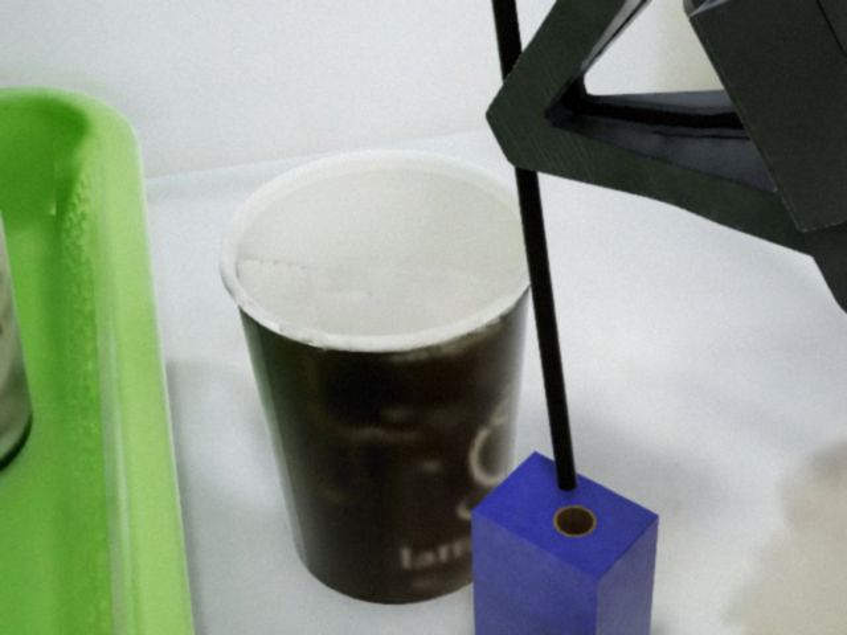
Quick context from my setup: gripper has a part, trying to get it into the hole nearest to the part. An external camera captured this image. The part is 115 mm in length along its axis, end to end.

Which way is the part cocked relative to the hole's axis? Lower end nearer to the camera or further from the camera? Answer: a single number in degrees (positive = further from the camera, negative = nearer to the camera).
-5
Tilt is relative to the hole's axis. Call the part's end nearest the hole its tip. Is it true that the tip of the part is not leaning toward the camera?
No
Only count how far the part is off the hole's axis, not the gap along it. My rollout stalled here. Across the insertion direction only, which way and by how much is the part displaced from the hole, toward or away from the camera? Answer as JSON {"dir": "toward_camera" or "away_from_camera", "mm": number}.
{"dir": "away_from_camera", "mm": 8.2}
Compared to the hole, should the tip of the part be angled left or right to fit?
Left.
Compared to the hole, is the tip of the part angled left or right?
Right.
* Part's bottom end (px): (567, 484)
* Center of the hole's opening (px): (574, 521)
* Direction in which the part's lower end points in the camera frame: [0.15, 0.82, 0.55]
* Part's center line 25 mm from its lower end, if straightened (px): (569, 397)
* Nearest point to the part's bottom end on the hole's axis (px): (575, 513)
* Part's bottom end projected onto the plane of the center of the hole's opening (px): (567, 492)
